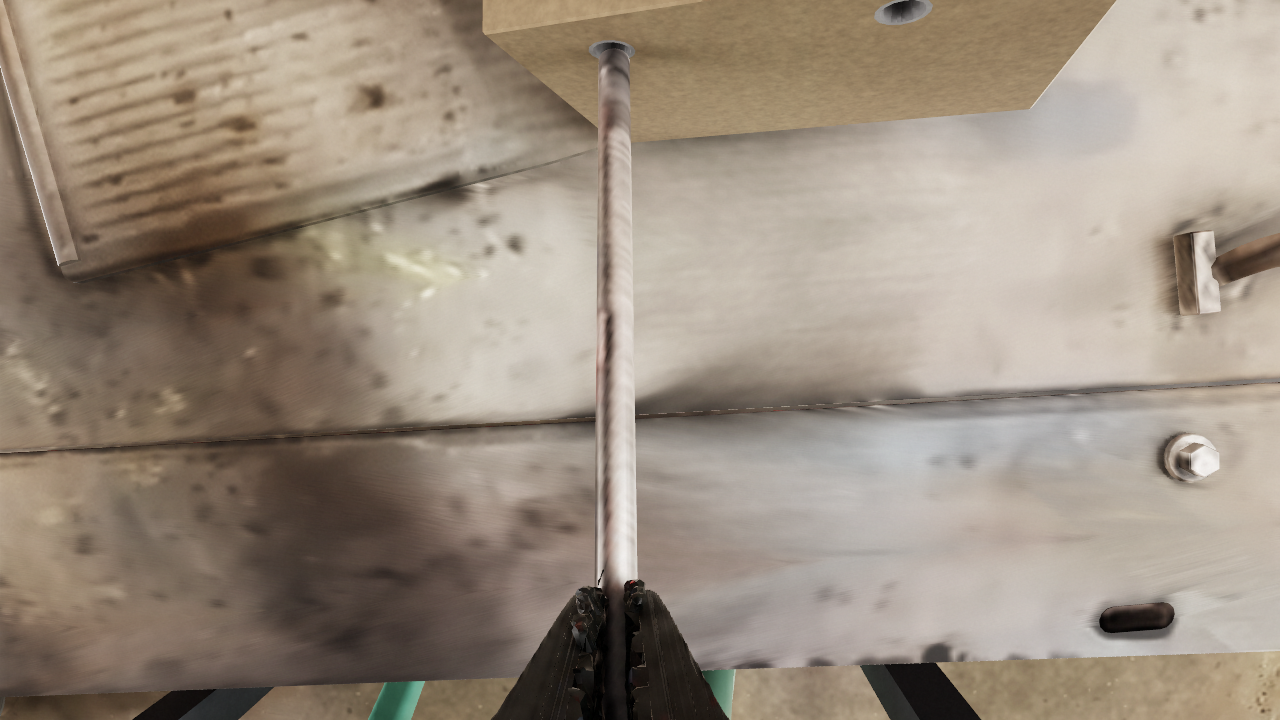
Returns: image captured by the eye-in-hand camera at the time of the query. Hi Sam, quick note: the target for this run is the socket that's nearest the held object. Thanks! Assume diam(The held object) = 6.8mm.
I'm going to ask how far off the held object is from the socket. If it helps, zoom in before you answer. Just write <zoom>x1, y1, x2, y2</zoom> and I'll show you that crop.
<zoom>540, 30, 710, 200</zoom>
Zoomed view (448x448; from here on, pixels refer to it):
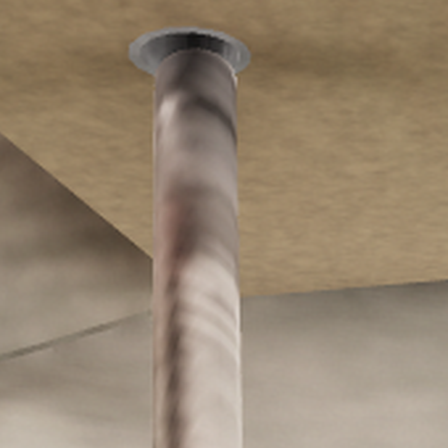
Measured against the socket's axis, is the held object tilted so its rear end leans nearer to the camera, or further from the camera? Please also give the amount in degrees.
nearer, 23°
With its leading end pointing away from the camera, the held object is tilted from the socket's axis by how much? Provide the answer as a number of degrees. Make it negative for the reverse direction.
+23
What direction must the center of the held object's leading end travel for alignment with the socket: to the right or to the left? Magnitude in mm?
left, 0.5 mm
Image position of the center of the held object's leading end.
(195, 82)
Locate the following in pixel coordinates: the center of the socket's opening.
(189, 55)
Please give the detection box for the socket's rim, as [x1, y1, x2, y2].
[139, 32, 239, 76]
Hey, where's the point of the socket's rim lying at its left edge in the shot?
(139, 53)
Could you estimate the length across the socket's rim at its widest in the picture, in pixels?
100 px
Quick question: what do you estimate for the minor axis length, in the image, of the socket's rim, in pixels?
44 px
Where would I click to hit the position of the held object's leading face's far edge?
(194, 114)
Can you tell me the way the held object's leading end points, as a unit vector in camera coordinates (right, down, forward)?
[-0.02, -0.93, 0.35]
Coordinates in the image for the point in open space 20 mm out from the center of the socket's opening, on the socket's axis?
(185, 301)
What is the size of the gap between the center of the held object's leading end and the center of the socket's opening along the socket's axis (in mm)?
2.3 mm
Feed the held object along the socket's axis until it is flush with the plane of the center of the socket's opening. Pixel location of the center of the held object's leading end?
(195, 53)
